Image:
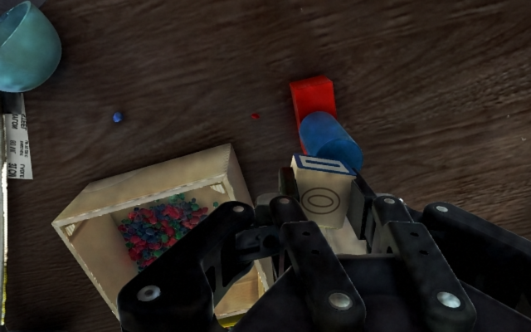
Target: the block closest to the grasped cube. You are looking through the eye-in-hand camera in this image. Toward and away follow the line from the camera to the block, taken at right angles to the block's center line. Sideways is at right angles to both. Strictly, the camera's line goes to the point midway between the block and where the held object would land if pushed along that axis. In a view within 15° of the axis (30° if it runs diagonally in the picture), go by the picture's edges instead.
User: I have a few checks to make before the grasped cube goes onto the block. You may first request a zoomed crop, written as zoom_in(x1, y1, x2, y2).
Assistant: zoom_in(210, 80, 400, 270)
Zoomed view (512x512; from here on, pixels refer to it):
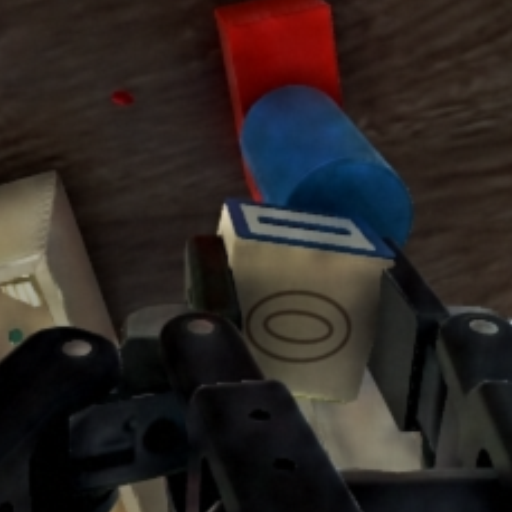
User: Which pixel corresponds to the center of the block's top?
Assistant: (347, 224)
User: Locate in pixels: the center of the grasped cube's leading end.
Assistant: (277, 273)
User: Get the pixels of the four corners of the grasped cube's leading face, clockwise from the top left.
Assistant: (224, 193), (360, 216), (326, 348), (196, 327)
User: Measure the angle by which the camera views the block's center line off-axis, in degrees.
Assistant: 29 deg
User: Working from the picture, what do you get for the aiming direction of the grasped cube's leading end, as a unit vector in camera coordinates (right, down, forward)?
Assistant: [-0.02, -0.30, 0.95]
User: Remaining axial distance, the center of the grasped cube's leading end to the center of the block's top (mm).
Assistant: 4.4 mm
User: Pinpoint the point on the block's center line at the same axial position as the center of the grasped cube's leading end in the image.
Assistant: (352, 232)
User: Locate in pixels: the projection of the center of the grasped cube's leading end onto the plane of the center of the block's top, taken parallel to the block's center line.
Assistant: (273, 263)
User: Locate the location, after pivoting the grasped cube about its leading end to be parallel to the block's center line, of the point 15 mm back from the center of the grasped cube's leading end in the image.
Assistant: (290, 308)
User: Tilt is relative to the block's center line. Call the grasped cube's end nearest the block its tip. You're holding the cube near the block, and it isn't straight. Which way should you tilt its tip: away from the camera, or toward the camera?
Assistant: toward
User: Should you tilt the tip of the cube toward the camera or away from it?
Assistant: toward
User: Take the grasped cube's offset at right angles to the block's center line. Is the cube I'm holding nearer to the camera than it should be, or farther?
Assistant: It's farther than it should be.
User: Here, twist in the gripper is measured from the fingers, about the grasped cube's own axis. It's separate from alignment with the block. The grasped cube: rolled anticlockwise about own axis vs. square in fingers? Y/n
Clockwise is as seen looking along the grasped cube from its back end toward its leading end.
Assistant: no
